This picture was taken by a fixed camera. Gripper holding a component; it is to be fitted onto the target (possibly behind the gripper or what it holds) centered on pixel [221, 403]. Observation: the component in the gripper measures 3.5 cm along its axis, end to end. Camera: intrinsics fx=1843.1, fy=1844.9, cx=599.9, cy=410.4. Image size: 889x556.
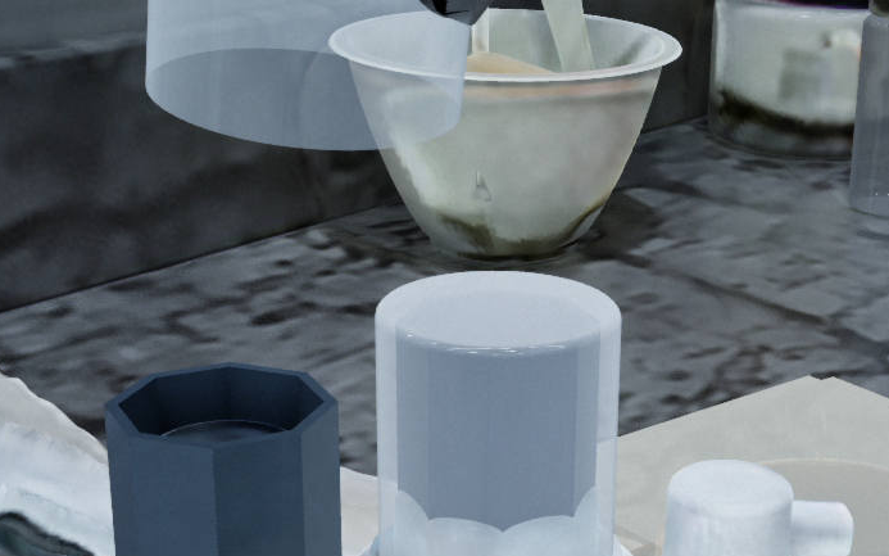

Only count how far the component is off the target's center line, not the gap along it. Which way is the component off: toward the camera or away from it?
Toward the camera, 11.0 mm.
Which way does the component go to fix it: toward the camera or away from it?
Away from the camera, 11.0 mm.
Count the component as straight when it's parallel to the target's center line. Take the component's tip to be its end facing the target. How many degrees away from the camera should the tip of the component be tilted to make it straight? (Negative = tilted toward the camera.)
-5°
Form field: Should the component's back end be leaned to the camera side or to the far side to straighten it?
The back end should be leaned 5° to the far side.
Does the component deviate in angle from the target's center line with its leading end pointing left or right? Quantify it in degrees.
Left, 5 degrees
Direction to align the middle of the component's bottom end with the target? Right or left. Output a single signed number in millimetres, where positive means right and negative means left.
-10.1
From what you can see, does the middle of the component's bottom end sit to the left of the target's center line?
No
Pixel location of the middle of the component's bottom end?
[305, 95]
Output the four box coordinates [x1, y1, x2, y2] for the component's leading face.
[145, 48, 459, 150]
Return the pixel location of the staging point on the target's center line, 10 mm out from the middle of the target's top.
[217, 319]
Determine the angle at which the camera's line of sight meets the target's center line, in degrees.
68 degrees
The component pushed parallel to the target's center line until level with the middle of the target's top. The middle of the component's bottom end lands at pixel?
[315, 437]
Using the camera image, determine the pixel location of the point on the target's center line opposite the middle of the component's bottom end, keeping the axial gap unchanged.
[204, 73]
